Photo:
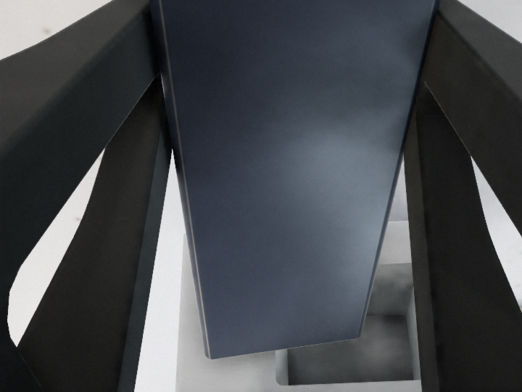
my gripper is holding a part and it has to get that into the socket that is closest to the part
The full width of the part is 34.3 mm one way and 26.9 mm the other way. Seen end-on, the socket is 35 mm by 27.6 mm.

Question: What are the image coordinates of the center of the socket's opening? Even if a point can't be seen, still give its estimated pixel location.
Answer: (349, 321)
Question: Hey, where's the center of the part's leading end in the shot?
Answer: (275, 297)
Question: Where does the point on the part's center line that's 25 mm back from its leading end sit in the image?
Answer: (276, 233)
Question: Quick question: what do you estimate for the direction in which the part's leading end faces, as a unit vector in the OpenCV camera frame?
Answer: [-0.01, 0.65, 0.76]
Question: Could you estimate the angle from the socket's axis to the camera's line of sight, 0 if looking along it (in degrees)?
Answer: 18
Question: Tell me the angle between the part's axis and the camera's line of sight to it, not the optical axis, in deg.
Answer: 30
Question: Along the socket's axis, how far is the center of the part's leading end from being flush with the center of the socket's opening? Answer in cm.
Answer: 0.6 cm
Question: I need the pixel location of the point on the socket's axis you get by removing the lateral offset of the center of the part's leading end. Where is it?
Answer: (350, 313)
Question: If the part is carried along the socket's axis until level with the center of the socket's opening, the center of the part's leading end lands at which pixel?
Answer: (277, 306)
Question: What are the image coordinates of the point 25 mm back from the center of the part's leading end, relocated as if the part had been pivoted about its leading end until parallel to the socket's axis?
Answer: (263, 254)
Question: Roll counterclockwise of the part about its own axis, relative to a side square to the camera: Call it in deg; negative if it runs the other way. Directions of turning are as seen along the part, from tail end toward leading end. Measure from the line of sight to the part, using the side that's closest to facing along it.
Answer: 10
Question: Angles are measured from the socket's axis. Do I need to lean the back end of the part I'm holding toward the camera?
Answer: Yes.
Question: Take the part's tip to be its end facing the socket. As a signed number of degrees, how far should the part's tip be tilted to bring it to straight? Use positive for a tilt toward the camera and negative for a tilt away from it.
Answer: -10°
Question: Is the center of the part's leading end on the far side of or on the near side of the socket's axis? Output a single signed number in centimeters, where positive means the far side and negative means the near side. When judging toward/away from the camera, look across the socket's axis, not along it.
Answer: 0.6
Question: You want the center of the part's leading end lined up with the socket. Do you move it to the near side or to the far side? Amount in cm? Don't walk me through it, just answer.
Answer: 0.6 cm to the near side
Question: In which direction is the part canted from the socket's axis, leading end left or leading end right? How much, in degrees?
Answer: 7° left
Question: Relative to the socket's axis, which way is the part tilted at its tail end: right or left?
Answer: right
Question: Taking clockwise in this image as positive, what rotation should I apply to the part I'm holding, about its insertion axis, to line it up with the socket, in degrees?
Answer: +9°
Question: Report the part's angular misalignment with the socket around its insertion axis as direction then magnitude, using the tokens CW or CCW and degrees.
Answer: CCW 9
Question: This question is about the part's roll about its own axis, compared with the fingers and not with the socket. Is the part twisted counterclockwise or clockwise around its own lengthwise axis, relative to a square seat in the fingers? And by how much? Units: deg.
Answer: 11° counterclockwise
